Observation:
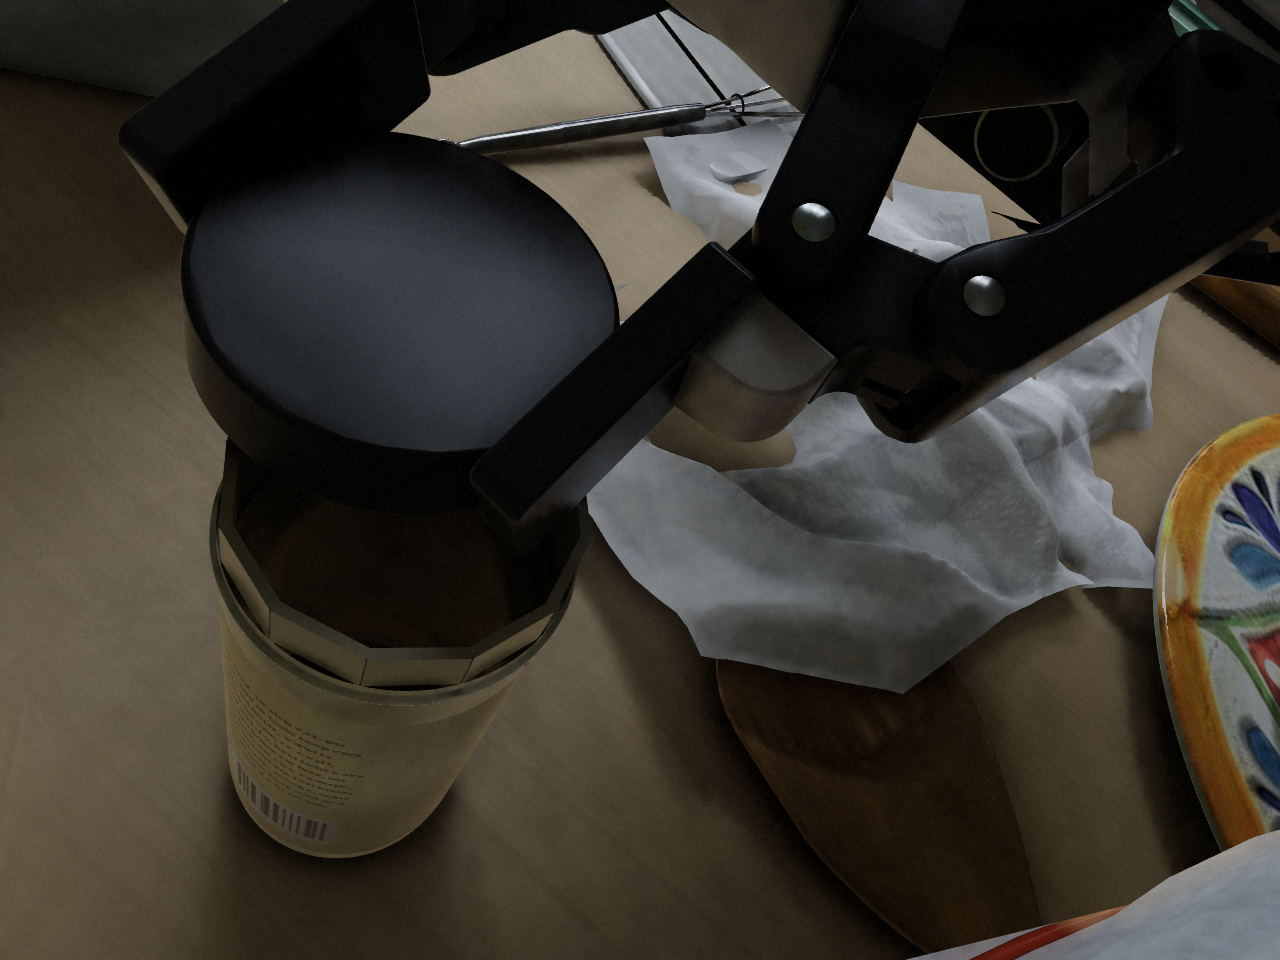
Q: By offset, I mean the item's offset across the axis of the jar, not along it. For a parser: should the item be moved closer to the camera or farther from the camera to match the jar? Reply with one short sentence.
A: It should be moved closer to the camera.

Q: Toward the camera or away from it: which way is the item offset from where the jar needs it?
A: Away

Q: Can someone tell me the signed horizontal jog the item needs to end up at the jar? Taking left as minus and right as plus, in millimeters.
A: +5.4 mm

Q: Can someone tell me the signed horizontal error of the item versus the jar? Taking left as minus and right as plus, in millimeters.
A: -5.4 mm

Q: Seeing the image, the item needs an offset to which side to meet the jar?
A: The right
